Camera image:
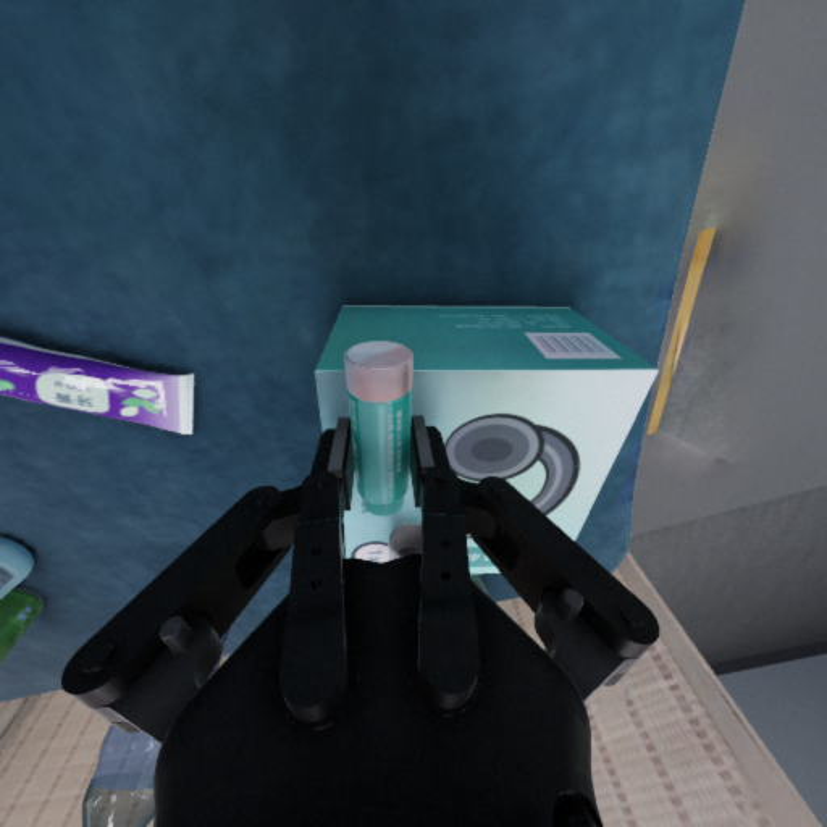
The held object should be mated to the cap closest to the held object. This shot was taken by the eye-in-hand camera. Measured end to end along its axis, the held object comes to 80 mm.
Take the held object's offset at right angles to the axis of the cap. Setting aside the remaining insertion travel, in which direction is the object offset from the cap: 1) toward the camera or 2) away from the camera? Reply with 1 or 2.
1
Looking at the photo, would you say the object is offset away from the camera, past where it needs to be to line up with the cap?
No
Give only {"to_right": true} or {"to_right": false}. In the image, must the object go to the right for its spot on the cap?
{"to_right": true}
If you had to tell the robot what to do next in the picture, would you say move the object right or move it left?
I'd say move it right.
